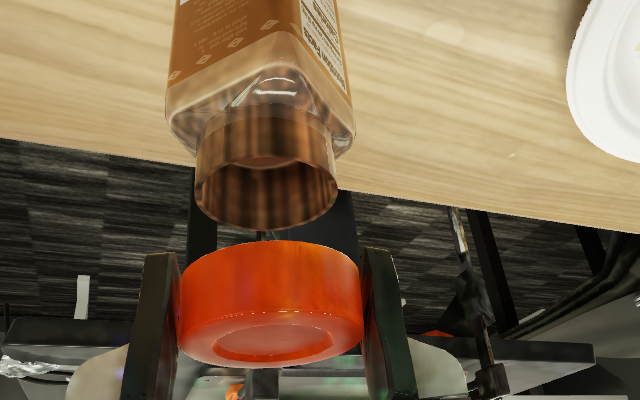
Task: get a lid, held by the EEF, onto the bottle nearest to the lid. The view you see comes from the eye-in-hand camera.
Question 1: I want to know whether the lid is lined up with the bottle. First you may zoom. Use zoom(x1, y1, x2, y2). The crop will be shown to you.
zoom(140, 80, 460, 400)
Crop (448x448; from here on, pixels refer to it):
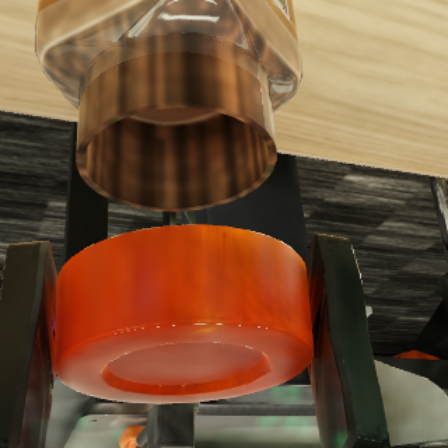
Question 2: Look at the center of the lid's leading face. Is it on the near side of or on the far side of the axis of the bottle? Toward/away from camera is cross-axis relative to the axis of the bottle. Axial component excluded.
far side
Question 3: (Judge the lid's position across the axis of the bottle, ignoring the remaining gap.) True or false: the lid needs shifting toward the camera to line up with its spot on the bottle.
True
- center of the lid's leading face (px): (183, 282)
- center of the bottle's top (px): (178, 163)
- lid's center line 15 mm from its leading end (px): (186, 364)
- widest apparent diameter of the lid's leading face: 249 px
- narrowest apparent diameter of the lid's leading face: 101 px
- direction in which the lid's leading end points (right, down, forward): [-0.08, -0.84, 0.53]
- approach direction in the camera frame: [-0.08, -0.85, 0.53]
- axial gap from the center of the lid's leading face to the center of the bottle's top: 20 mm
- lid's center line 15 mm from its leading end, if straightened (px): (186, 364)
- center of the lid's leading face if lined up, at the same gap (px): (181, 263)
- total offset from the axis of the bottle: 8 mm
